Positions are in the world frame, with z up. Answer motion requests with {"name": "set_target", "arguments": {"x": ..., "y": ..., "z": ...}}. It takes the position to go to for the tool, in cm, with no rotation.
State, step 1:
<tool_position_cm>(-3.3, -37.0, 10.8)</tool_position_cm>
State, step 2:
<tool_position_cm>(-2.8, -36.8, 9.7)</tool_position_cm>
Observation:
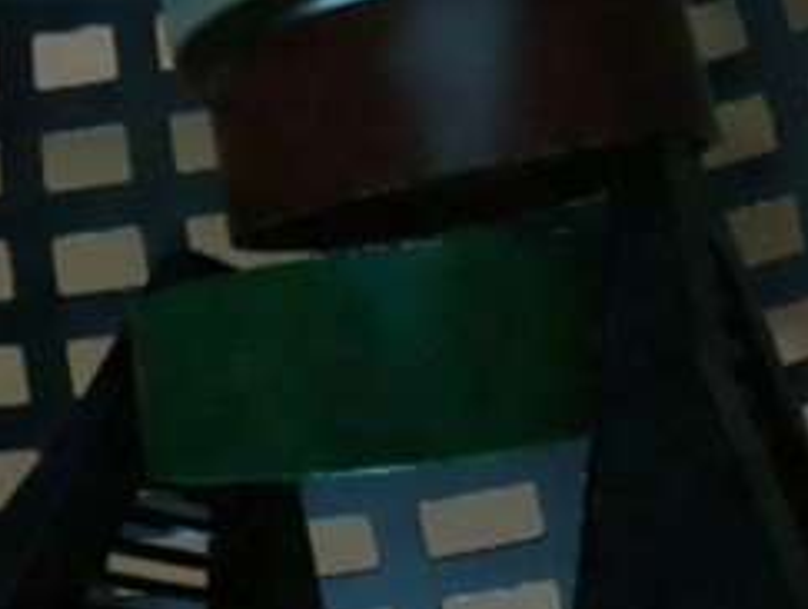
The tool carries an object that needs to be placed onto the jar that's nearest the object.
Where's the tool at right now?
(-2.8, -36.8, 9.7)
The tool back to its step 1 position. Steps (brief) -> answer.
Now at (-2.8, -36.8, 9.7)
Move by (-0.5, -0.2, 1.1)
x: -2.8 - 0.5 = -3.3
y: -36.8 - 0.2 = -37.0
z: 9.7 + 1.1 = 10.8
=> {"name": "set_target", "arguments": {"x": -3.3, "y": -37.0, "z": 10.8}}
